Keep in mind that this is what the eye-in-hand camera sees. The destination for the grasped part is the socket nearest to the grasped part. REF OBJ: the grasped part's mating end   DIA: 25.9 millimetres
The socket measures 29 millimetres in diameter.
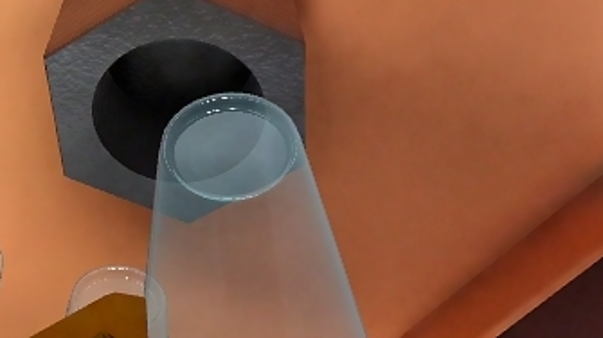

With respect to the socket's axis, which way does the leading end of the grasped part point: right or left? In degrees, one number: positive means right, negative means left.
-1
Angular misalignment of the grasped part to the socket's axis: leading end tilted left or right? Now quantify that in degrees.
Left, 1 degree
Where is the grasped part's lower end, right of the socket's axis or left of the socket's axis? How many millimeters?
Right, 8.4 mm
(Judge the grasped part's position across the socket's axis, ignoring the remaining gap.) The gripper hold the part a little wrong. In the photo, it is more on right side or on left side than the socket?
Right side
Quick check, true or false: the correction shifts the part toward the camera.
True
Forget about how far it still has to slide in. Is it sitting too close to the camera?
No
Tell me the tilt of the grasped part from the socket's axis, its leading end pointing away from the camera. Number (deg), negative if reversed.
-3
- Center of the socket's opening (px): (178, 114)
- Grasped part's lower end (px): (230, 148)
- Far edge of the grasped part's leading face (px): (230, 201)
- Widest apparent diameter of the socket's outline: 174 px
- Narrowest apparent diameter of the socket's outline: 143 px
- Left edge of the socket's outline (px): (92, 115)
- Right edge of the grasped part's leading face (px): (301, 146)
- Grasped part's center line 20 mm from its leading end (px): (240, 246)
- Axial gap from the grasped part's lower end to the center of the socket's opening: 2.3 mm
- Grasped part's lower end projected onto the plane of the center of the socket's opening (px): (229, 140)
